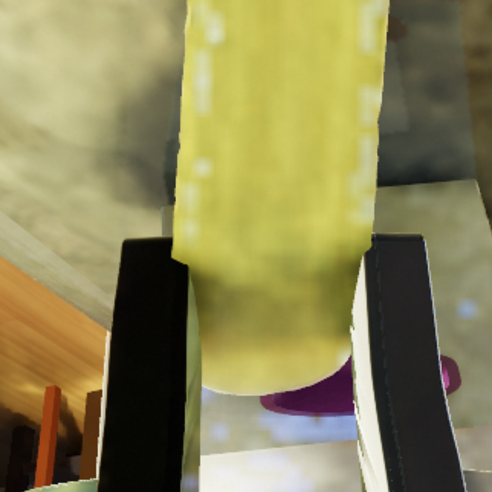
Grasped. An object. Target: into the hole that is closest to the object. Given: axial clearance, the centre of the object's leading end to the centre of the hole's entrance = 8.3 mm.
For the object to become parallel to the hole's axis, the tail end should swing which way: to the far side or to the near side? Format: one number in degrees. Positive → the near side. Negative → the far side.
-1
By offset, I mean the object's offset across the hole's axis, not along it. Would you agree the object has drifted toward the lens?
Yes
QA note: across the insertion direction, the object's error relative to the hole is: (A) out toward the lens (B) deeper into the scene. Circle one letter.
A
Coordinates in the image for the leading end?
(268, 388)
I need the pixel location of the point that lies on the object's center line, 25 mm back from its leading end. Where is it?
(264, 308)
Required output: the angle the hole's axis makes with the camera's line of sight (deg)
24
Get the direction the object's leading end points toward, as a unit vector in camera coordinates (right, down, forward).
[0.01, 0.49, 0.87]
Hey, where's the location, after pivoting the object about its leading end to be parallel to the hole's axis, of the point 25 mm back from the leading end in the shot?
(268, 305)
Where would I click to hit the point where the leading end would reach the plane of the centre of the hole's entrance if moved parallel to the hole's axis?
(269, 409)
